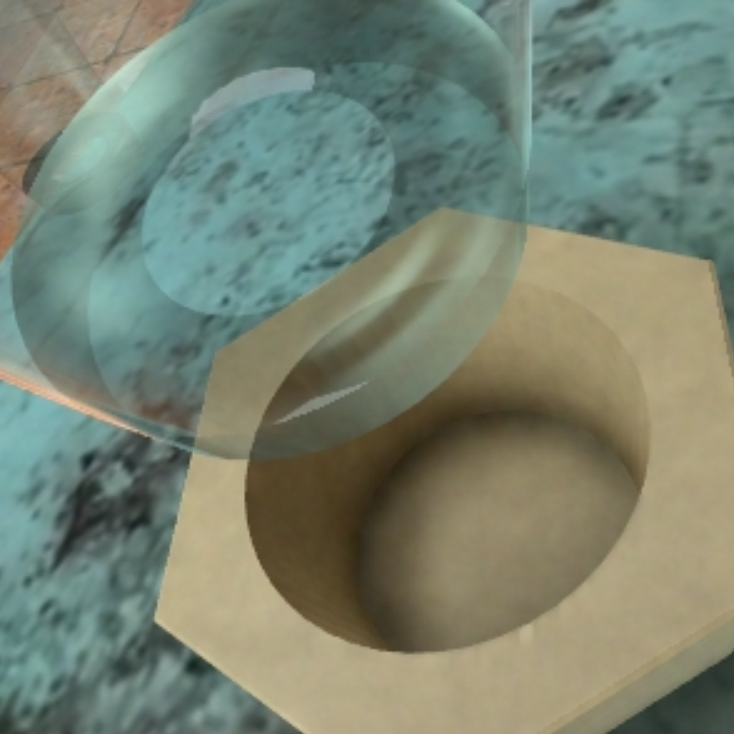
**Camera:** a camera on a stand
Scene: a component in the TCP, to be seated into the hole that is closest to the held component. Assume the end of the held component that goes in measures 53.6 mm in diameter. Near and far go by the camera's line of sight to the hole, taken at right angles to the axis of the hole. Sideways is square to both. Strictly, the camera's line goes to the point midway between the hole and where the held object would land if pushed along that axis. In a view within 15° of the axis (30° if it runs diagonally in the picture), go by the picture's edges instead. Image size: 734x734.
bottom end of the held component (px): (293, 242)
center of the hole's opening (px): (430, 439)
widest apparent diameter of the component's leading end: 477 px
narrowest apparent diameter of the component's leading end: 357 px
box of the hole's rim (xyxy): [245, 276, 650, 652]
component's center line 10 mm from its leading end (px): (235, 154)
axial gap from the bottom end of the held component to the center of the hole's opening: 33.0 mm
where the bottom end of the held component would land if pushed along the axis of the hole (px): (411, 420)
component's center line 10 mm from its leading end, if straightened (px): (230, 146)
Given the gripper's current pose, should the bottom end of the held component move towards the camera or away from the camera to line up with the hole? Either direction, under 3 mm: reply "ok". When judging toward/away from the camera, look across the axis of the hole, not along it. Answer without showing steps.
towards
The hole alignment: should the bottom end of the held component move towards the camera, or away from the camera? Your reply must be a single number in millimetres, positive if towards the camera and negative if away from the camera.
4.8
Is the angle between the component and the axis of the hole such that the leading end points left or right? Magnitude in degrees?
0 degrees
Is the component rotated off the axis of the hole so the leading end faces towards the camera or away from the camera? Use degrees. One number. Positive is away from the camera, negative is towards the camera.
7
